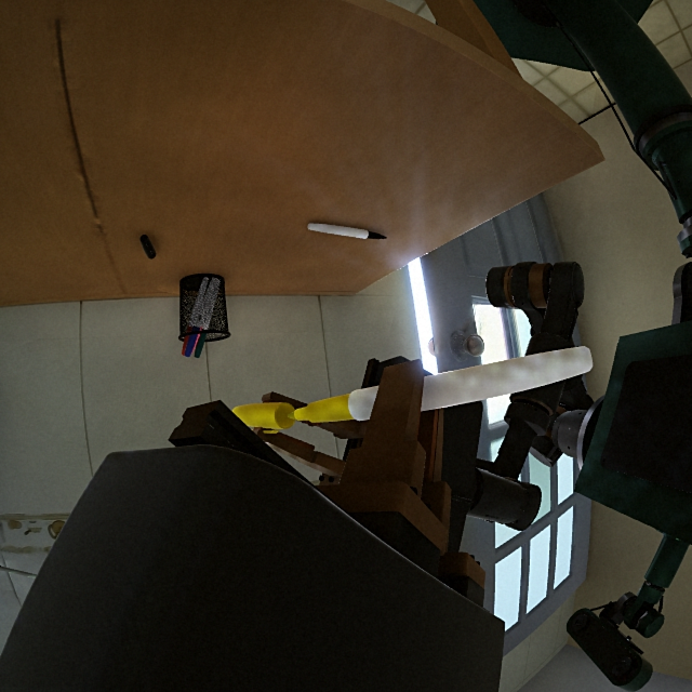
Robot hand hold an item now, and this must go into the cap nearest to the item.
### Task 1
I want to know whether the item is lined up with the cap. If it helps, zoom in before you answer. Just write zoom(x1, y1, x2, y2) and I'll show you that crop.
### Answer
zoom(220, 340, 350, 470)
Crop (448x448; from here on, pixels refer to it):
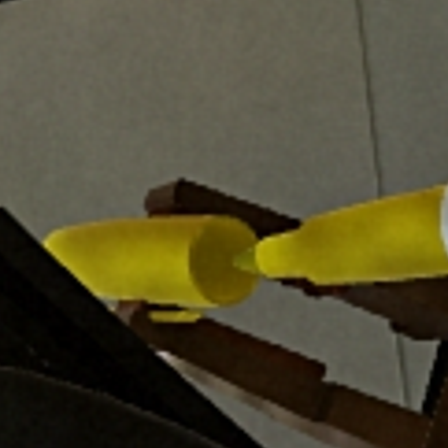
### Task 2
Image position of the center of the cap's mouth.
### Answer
(226, 261)
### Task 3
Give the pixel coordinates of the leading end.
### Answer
(235, 262)
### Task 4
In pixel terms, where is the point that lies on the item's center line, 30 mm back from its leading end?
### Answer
(424, 234)
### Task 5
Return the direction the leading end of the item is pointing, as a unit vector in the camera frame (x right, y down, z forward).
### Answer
[-0.83, 0.23, 0.52]
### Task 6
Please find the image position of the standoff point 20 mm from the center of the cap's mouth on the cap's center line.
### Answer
(310, 261)
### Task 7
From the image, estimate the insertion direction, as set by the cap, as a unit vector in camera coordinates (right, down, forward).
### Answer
[-0.69, 0.15, 0.71]
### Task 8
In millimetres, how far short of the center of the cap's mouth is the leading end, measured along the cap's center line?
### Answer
15.3 mm
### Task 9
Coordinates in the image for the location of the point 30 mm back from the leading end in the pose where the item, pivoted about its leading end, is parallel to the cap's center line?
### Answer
(387, 263)
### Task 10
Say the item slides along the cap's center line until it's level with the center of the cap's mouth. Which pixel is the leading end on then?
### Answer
(173, 261)
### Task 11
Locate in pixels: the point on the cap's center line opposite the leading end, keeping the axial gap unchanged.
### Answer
(289, 261)
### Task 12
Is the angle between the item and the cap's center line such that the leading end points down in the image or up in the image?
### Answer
down
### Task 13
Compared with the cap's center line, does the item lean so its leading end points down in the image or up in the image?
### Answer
down
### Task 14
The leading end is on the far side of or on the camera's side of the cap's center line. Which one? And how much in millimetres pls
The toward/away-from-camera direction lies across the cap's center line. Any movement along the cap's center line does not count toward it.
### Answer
camera's side, 8.9 mm
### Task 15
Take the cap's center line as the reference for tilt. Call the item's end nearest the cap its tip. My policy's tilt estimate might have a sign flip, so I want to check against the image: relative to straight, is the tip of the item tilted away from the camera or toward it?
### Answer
The tip is tilted toward the camera.
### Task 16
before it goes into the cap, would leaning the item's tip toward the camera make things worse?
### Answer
yes
